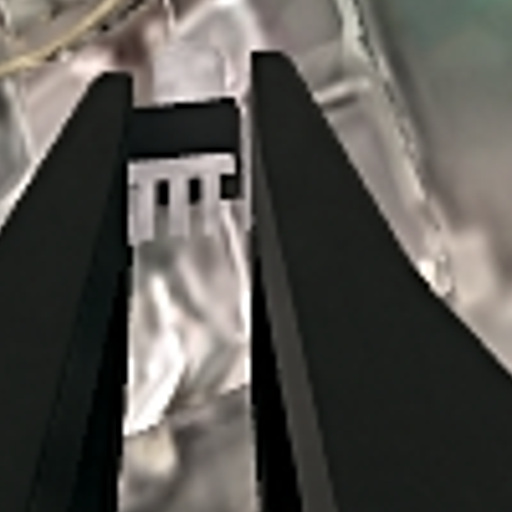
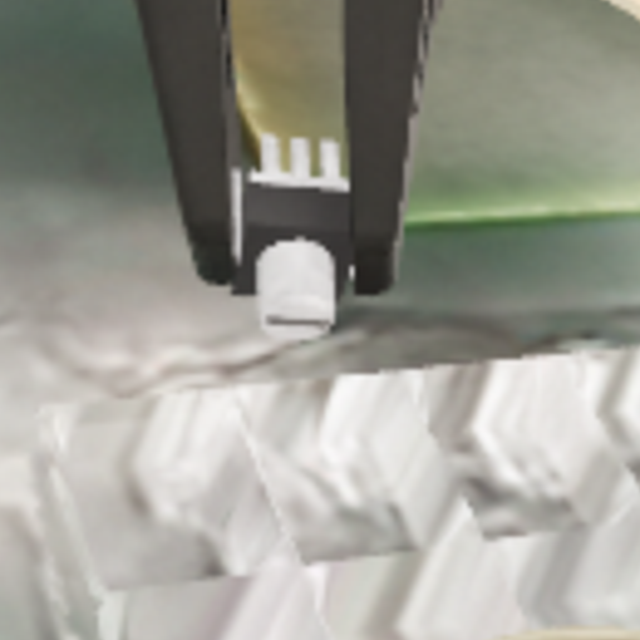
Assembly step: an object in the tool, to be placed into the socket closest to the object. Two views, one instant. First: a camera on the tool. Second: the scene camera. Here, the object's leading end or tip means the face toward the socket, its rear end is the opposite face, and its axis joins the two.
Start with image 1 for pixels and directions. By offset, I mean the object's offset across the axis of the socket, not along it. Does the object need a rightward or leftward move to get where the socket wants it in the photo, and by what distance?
Rightward, 6.3 mm
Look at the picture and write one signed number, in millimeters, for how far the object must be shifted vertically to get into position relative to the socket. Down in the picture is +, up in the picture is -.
-1.0 mm
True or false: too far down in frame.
True
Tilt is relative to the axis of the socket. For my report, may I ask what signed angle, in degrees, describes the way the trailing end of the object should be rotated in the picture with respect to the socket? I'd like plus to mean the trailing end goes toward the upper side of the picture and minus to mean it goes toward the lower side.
-12.7°
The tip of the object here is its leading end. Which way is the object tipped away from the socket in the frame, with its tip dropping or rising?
dropping
